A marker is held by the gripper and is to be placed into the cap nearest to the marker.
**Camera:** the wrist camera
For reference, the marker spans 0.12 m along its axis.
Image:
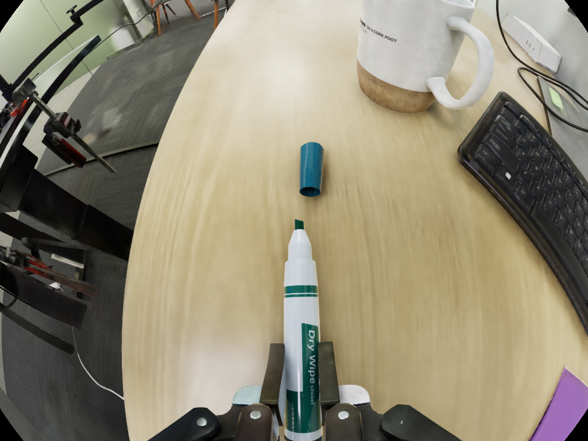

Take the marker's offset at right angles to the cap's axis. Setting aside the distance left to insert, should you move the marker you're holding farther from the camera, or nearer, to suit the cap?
Farther
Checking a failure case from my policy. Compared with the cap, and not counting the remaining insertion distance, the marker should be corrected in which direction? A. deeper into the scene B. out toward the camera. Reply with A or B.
A
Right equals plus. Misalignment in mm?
-6 mm
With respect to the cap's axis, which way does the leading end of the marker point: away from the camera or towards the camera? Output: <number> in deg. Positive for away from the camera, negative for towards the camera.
-1
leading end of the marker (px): (298, 218)
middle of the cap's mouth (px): (310, 192)
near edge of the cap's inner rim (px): (310, 187)
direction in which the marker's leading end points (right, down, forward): [-0.02, -0.93, 0.37]
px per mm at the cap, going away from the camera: 0.7
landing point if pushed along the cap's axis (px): (300, 179)
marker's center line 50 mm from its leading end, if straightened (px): (291, 311)
